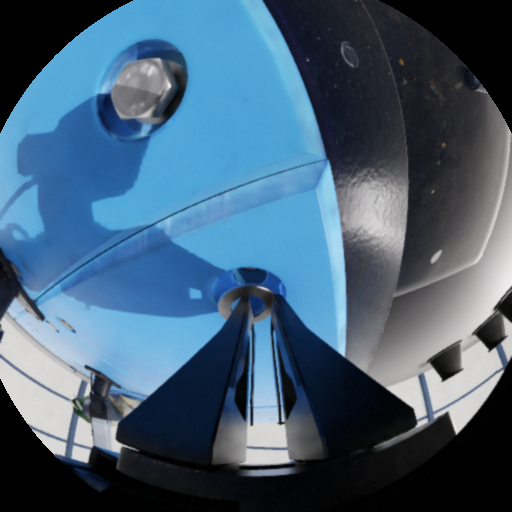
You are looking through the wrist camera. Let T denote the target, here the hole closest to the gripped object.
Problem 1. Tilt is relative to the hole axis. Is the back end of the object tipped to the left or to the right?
right
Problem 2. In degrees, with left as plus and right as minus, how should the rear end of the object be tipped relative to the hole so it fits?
+9°
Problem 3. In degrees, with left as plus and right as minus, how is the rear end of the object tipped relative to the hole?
-9°
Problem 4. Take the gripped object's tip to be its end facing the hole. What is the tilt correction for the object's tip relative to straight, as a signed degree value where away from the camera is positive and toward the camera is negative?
-4°
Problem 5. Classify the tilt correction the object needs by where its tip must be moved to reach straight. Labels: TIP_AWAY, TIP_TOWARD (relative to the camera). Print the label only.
TIP_TOWARD
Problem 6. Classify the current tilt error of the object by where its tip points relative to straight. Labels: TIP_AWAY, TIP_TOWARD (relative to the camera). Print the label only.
TIP_AWAY
